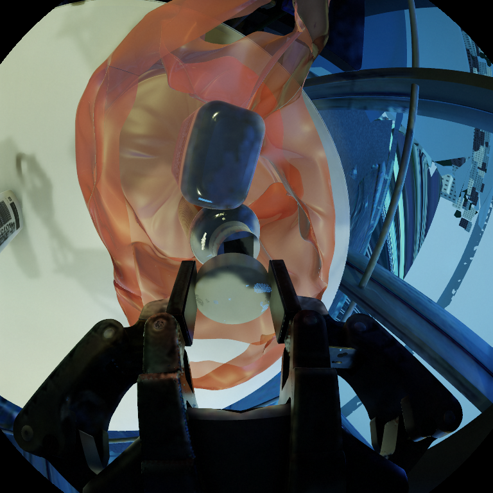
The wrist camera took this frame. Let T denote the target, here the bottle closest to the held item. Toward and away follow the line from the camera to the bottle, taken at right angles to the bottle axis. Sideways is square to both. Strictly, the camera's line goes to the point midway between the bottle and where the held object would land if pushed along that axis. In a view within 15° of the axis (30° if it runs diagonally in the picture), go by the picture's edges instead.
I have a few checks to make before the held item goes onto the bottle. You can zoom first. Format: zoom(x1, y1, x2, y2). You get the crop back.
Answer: zoom(130, 170, 310, 350)
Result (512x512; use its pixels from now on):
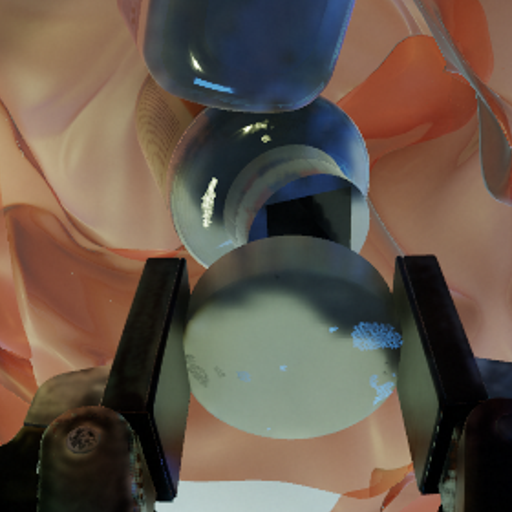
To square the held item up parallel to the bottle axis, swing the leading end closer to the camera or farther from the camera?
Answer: Closer
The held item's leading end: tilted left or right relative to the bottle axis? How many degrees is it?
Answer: Right, 17 degrees
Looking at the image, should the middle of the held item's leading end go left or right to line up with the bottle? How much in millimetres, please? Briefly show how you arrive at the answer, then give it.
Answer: Leading end at [291, 326], bottle at [310, 235]
Gap along the axis ≈ 28.5 mm
Pushed straight on, it lands at [243, 249]
Its miss has a component of 63.4 px left
Scale that way ≈ 4.39 px/mm
Offset = 63.4 / 4.39 = 14.4 mm
So: Right, 14.4 mm
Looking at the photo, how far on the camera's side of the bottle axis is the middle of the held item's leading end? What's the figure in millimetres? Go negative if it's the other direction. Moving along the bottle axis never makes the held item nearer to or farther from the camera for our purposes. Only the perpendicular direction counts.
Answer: +7.9
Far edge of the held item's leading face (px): [336, 391]
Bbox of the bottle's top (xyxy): [246, 173, 369, 290]
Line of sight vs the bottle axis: 39 degrees
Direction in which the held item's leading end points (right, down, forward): [-0.08, -0.47, 0.88]
